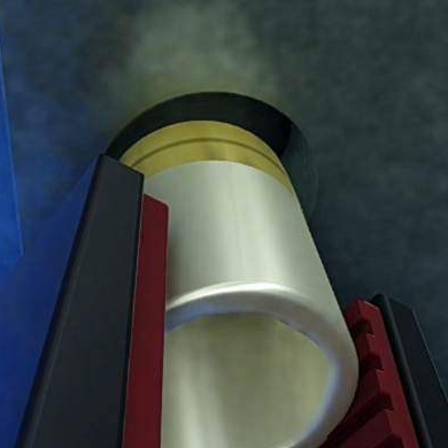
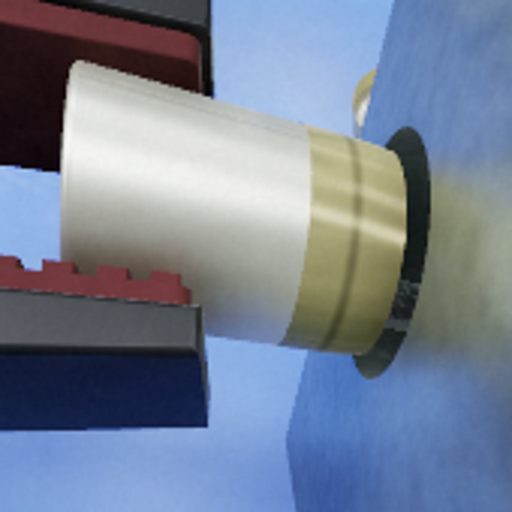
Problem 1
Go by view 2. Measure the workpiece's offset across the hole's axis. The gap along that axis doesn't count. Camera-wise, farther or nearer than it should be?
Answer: Farther
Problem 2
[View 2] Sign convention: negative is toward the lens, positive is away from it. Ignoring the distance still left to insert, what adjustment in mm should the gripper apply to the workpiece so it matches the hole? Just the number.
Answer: -1.6
